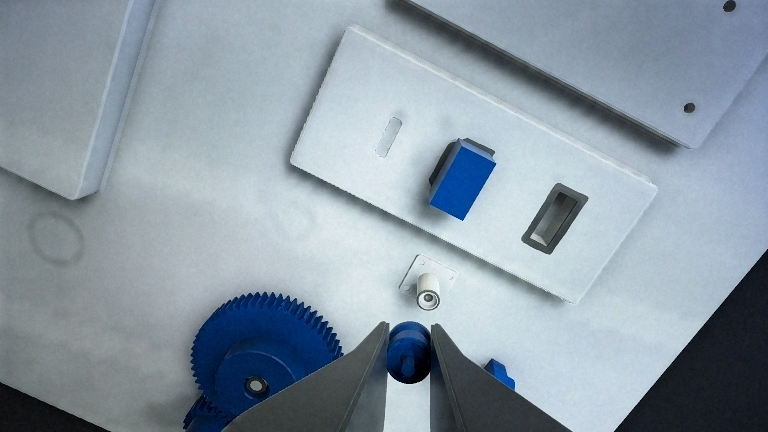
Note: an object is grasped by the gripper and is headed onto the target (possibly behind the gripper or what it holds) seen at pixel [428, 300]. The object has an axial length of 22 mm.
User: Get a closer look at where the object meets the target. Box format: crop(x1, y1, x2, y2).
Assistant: crop(310, 262, 480, 432)
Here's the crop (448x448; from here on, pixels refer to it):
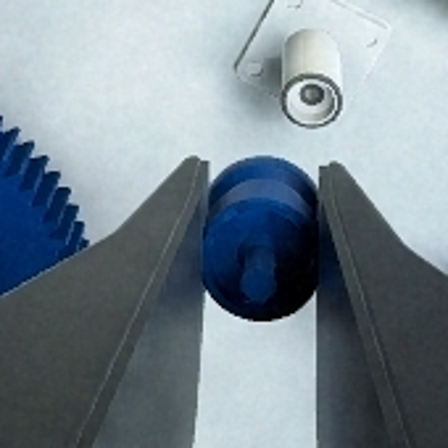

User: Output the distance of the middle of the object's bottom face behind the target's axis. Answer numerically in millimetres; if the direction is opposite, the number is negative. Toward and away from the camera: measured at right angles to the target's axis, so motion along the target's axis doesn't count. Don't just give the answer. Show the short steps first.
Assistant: Leading end at (263, 215), target at (311, 102)
Gap along the axis ≈ 23.9 mm
Pushed straight on, it lands at (269, 117)
Its miss has a component of 17.2 px away from the viewer
Scale that way ≈ 6.57 px/mm
Offset = 17.2 / 6.57 = 2.6 mm
Answer: 2.6

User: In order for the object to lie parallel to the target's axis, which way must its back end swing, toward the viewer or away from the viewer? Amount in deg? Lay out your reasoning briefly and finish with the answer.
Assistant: If it were straight, the object would be seen about 33° from end-on
It's seen about 18° from end-on
Its back end leans 33 - 18 = 15° toward the viewer, so its leading end points away from the viewer
Answer: 15° away

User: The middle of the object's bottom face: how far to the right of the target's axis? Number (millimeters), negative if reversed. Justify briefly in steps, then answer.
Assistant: Leading end at (263, 215), target at (311, 102)
Gap along the axis ≈ 23.9 mm
Pushed straight on, it lands at (269, 117)
Its miss has a component of 41.9 px to the left
Scale that way ≈ 7.36 px/mm
Offset = 41.9 / 7.36 = 5.7 mm
Answer: -5.7

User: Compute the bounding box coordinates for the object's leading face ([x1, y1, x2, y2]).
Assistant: [202, 155, 325, 276]

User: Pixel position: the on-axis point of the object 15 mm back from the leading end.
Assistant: (260, 261)

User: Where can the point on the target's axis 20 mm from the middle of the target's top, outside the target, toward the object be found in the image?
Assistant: (312, 181)

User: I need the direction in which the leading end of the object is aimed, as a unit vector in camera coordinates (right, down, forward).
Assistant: [0.08, -0.06, 0.99]

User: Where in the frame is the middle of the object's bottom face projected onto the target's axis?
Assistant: (312, 198)
